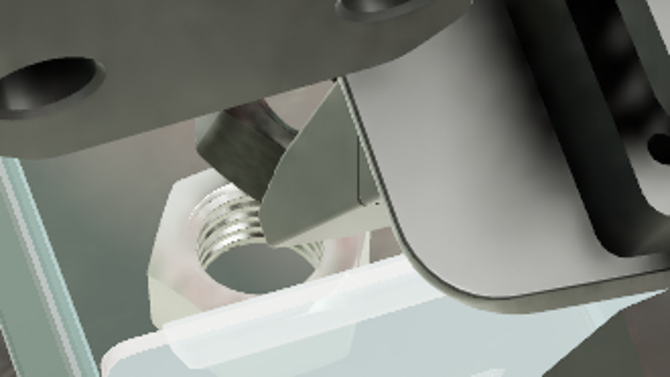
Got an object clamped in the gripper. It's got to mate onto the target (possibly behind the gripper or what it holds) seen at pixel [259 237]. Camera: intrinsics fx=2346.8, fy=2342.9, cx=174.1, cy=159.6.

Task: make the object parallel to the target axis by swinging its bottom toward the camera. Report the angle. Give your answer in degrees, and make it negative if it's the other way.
11
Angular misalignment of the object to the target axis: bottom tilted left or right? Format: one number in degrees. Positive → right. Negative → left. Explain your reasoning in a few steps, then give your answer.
Bottom at [287, 124]
10 mm back along its center line: [319, 80]
If it were straight, that would be at [286, 63]
The difference has a component of 32.1 px right
At about 9.73 px/mm, that's 32.1 / 9.73 = 3.3 mm
Its back end leans asin(3.3 / 10) = 19° that way, so its bottom points left
=> -19
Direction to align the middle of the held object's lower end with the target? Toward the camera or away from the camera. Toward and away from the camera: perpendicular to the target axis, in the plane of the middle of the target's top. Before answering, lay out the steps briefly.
Bottom at [287, 124], target at [259, 237]
Gap along the axis ≈ 17.7 mm
Pushed straight on, it lands at [287, 224]
Its miss has a component of 12.0 px away from the camera
Scale that way ≈ 7.13 px/mm
Offset = 12.0 / 7.13 = 1.7 mm
=> toward
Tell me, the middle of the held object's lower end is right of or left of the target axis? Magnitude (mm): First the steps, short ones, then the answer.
Bottom at [287, 124], target at [259, 237]
Gap along the axis ≈ 17.7 mm
Pushed straight on, it lands at [287, 224]
Its miss has a component of 28.0 px right
Scale that way ≈ 8.93 px/mm
Offset = 28.0 / 8.93 = 3.1 mm
=> right, 3.1 mm
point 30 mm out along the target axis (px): [256, 61]
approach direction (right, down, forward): [0.04, 0.62, 0.78]
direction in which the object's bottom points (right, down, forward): [-0.29, 0.44, 0.85]
